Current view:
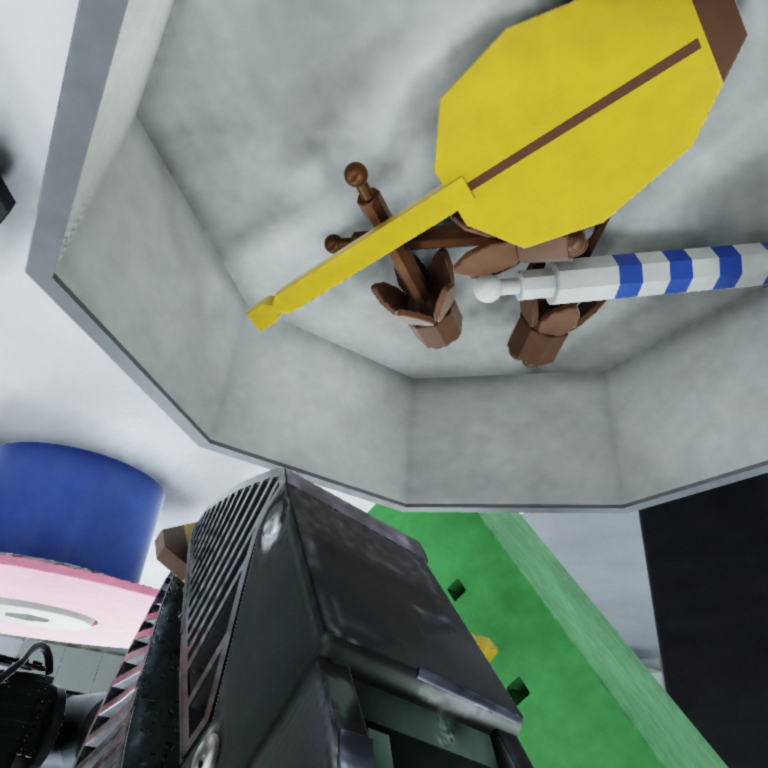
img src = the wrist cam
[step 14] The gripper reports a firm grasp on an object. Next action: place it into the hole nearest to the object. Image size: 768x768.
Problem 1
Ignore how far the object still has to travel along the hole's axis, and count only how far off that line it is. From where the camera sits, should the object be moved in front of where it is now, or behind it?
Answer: in front
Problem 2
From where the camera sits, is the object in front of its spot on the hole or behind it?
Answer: behind
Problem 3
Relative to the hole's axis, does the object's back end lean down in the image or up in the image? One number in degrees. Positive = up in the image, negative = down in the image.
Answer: 0.4
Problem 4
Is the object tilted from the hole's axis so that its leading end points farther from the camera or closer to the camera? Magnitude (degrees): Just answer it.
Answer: closer, 7.0 degrees
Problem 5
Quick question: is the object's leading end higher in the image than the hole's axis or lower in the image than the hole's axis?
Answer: higher
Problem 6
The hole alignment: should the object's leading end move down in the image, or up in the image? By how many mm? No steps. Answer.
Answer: down, 7.8 mm
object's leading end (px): (489,651)
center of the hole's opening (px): (517,690)
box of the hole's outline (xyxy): [505, 675, 530, 706]
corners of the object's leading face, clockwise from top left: (489,637), (499,650), (489,665), (479,651)
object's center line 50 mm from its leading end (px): (354,607)
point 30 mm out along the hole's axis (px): (458,675)
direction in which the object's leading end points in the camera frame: [0.73, 0.44, 0.52]
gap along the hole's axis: 15.4 mm
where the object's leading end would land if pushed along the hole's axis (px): (517,660)
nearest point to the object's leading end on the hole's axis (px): (489,683)
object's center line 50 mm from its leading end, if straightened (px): (371,613)
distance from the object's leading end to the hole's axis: 8.0 mm
